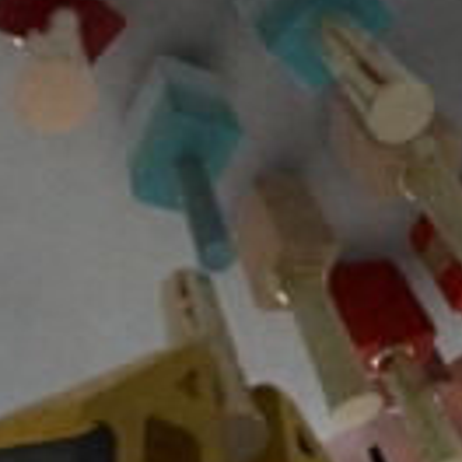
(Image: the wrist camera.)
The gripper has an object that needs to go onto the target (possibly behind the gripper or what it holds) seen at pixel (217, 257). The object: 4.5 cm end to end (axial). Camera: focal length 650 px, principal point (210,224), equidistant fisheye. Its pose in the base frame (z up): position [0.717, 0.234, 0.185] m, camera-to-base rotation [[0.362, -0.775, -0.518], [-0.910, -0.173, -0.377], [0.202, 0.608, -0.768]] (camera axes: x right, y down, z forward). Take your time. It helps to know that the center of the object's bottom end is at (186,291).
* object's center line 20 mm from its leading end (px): (201,349)
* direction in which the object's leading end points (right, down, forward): [-0.18, -0.49, 0.85]
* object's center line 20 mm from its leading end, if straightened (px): (203,359)
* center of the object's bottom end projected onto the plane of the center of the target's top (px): (181,274)

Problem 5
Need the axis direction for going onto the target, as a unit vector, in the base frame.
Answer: [0.00, 0.00, -1.00]

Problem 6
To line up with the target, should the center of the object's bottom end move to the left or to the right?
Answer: right

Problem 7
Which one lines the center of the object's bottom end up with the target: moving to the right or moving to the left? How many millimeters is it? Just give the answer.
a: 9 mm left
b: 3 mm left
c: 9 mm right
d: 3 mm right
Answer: c

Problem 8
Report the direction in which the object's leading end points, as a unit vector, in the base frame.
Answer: [-0.13, -0.07, -0.99]

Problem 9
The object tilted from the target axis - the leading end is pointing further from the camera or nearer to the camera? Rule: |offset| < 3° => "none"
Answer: further

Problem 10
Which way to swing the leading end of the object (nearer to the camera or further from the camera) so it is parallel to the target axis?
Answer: nearer
